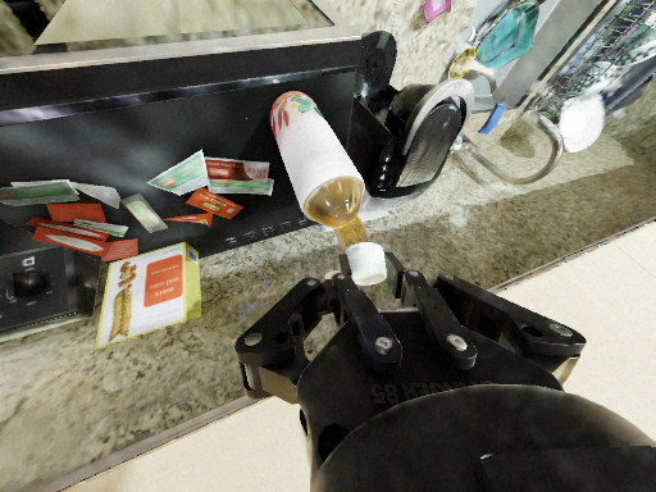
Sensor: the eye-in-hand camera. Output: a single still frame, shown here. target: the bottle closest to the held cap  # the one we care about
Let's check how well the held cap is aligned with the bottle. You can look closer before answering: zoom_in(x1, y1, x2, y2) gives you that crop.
zoom_in(280, 190, 410, 320)
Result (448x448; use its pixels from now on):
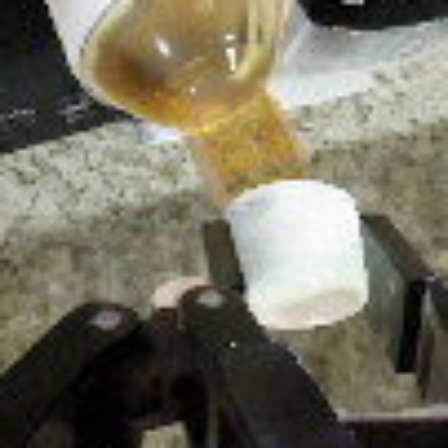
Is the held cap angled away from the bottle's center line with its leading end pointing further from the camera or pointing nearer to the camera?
Further
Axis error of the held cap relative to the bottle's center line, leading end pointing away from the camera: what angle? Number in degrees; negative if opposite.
11
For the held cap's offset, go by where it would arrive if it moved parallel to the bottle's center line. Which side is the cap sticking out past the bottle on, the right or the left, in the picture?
right
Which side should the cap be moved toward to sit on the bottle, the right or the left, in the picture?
left
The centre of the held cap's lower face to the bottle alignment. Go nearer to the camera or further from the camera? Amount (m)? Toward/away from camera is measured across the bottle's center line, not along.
Unclear from this view: somewhere between 0.005 m nearer and 0.007 m further. I'd look again from closer, or from another side.
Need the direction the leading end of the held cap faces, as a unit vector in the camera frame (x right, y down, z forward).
[0.02, -0.85, 0.52]
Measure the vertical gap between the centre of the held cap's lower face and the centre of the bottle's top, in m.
0.009 m
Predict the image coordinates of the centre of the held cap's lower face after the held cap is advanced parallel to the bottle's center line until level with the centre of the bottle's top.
[273, 184]
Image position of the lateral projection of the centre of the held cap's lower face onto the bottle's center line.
[277, 214]
